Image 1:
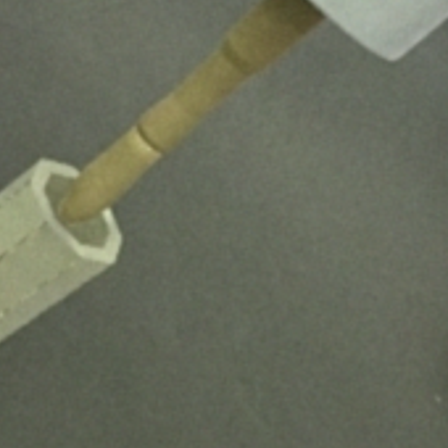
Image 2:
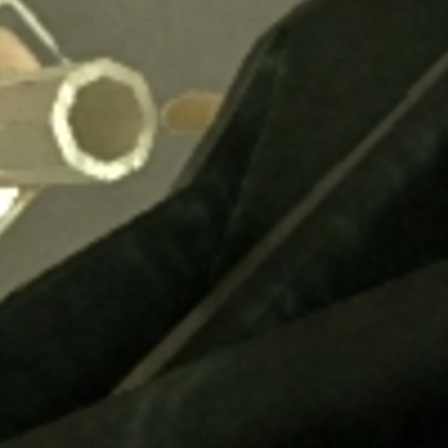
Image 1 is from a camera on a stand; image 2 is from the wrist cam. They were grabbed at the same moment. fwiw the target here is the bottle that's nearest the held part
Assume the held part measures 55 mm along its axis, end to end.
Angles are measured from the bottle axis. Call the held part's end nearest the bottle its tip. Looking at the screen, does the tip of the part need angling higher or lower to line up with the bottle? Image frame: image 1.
Higher
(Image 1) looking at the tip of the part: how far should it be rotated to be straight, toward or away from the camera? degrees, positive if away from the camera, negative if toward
+3.6°
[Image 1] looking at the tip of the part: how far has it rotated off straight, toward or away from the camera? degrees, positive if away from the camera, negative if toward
-3.6°
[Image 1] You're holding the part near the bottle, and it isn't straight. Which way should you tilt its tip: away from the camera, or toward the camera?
away
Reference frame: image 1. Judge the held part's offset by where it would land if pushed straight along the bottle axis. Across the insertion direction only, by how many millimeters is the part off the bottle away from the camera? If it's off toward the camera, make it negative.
-6 mm
